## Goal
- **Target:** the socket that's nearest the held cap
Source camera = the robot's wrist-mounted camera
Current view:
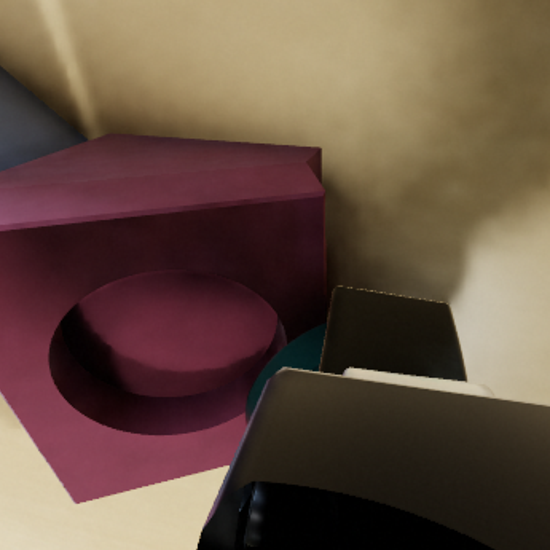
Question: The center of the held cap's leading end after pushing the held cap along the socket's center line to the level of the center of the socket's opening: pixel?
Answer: [328, 367]
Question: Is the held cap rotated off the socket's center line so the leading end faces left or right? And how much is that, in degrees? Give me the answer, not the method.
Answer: 8° left
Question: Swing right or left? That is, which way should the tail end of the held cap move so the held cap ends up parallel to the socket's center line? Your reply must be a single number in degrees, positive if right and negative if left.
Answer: -8
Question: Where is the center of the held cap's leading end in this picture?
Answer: [335, 386]
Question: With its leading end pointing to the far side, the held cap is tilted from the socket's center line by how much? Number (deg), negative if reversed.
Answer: -2
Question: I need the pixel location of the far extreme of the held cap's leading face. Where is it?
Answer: [337, 438]
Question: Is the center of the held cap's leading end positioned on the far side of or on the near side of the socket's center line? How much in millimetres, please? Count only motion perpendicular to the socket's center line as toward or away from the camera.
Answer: 11.2 mm to the far side
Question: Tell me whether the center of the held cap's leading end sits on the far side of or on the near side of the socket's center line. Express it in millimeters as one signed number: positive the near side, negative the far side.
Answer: -11.2
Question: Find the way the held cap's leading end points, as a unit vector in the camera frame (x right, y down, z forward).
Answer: [-0.43, -0.58, 0.69]
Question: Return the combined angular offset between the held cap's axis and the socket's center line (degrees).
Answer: 8
